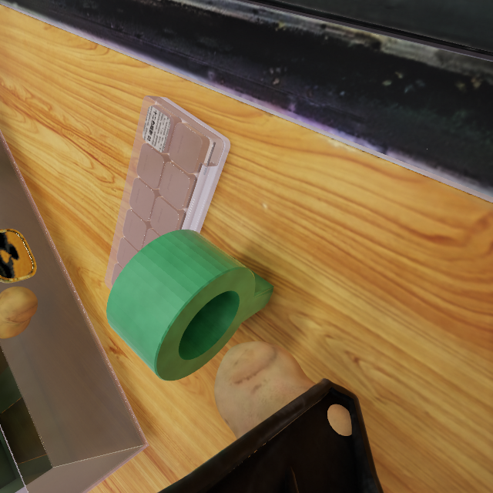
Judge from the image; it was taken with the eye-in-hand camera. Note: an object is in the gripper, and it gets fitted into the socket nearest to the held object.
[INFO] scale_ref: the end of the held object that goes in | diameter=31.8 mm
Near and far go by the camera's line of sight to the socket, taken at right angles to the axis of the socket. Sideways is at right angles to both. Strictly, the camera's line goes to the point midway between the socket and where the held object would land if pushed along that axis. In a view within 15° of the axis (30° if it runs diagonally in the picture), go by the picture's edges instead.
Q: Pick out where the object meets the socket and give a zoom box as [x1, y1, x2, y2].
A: [140, 240, 320, 420]
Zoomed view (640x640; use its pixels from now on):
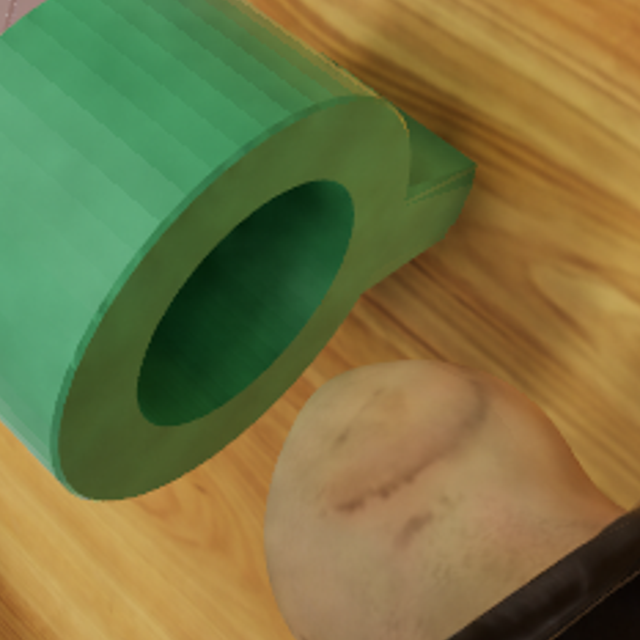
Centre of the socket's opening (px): (252, 304)
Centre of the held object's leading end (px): (329, 390)
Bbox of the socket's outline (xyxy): [136, 180, 353, 426]
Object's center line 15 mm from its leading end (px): (408, 501)
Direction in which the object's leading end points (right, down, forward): [-0.54, -0.56, 0.63]
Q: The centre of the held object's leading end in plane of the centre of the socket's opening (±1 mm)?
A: No
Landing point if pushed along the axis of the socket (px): (244, 316)
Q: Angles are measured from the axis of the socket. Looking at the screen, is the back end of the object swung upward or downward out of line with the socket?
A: downward
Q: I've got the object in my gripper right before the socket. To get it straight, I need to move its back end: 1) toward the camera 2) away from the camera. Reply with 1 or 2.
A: 2
